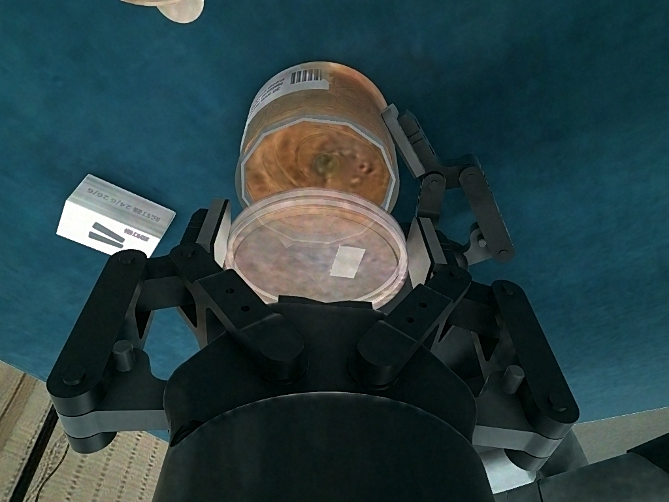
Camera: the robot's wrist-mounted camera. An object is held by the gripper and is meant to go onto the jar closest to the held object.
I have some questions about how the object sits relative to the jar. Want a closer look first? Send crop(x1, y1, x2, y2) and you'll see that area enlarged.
crop(80, 40, 430, 390)
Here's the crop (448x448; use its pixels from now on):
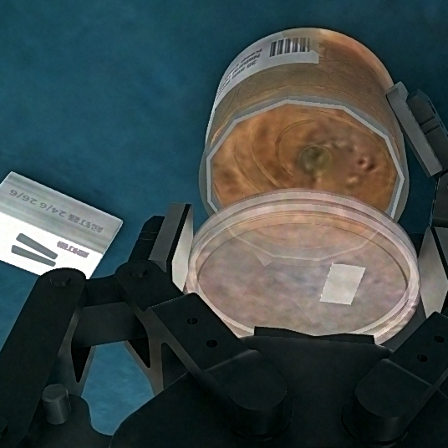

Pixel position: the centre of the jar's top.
[304, 190]

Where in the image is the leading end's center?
[303, 275]

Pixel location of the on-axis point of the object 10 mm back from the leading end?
[302, 295]

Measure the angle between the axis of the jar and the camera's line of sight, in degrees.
37.2 deg

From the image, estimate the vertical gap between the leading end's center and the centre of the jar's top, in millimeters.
31.5 mm

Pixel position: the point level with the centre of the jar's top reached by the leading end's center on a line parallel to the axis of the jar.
[304, 221]

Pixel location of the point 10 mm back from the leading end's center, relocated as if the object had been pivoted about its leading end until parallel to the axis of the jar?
[302, 294]

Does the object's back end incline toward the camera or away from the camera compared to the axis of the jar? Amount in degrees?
away, 3.8 deg

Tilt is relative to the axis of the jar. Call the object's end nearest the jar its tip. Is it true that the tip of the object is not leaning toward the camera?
No

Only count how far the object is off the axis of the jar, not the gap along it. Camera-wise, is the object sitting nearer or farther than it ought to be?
farther

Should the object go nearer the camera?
Yes

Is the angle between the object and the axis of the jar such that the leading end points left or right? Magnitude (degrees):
right, 0.5 deg

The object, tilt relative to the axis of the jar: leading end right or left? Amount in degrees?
right, 0.5 deg
